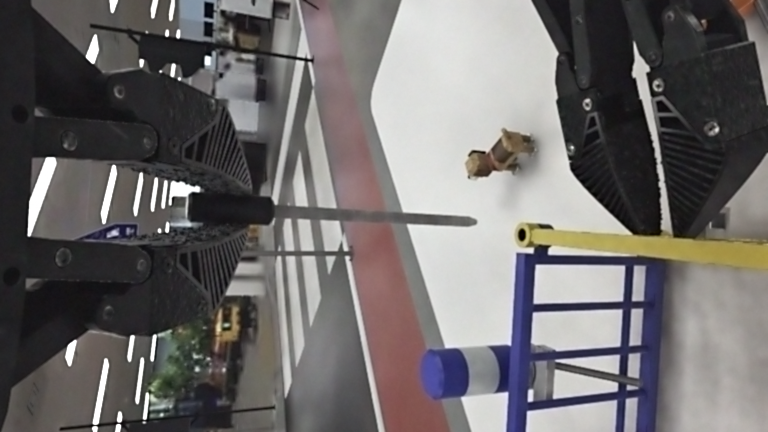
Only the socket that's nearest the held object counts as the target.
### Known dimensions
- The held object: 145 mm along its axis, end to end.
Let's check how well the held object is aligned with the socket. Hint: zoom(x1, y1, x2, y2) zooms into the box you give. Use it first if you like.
zoom(450, 170, 600, 320)
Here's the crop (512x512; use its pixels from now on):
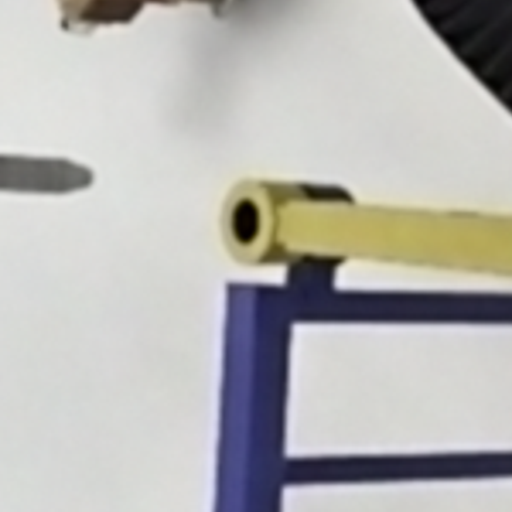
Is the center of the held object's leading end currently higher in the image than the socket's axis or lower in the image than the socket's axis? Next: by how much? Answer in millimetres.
6.0 mm higher
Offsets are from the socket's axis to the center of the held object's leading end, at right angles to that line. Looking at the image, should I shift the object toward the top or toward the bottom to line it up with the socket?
Shift it toward the bottom of the image.
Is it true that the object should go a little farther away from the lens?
No
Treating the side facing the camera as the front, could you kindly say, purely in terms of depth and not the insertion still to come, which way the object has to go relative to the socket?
Toward the front
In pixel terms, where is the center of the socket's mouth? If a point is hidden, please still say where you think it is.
[245, 221]
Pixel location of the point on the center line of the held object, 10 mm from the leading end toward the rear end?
[35, 174]
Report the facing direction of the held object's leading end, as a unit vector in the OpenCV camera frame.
[0.90, 0.05, 0.43]
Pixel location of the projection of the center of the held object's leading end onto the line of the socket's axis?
[102, 216]
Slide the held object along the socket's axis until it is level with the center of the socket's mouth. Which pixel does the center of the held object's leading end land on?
[228, 184]
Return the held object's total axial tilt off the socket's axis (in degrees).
4
